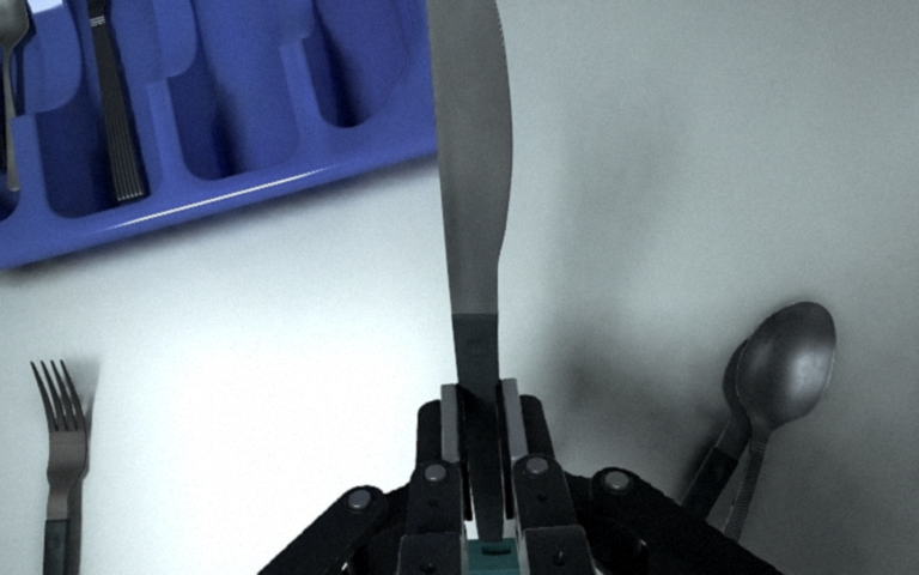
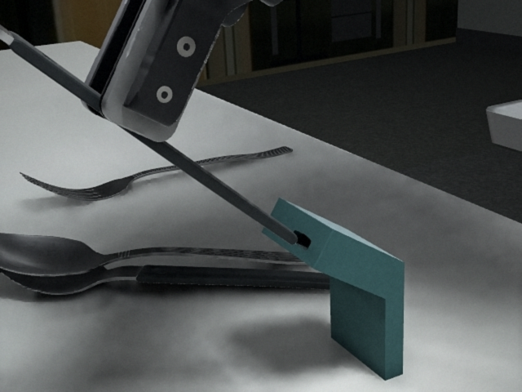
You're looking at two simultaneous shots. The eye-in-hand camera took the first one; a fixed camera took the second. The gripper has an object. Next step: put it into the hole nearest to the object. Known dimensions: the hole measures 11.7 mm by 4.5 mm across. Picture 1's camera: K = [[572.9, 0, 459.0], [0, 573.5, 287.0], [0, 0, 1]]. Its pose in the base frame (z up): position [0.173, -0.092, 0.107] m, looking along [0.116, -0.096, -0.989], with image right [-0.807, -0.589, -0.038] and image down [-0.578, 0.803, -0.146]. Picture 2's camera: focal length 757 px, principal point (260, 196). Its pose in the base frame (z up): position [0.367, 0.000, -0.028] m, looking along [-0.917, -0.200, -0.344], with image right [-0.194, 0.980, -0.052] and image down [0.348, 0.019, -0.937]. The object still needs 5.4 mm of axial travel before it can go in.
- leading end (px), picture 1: (490, 540)
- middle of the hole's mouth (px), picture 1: (496, 550)
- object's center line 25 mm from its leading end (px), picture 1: (488, 501)
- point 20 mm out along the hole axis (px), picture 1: (494, 513)
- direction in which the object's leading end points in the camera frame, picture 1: [0.07, 0.82, 0.57]
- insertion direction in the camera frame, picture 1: [0.07, 0.90, 0.43]
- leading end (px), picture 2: (291, 237)
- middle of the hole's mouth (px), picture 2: (300, 239)
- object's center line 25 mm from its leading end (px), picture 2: (240, 201)
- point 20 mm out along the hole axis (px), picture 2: (257, 220)
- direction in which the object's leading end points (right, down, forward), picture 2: [0.68, 0.49, 0.55]
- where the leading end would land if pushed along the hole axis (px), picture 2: (303, 242)
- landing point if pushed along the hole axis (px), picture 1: (491, 549)
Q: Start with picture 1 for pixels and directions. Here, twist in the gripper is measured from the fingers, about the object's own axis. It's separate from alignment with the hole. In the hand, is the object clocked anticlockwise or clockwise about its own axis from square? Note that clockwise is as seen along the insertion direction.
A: clockwise
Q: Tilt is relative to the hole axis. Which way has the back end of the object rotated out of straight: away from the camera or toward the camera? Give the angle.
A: Toward the camera, 9°
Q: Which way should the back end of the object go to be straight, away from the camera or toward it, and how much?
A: Away from the camera, 9 degrees.
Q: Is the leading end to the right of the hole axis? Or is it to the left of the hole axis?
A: left
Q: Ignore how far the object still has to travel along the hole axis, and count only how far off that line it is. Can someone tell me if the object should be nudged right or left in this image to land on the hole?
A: It should be nudged right.
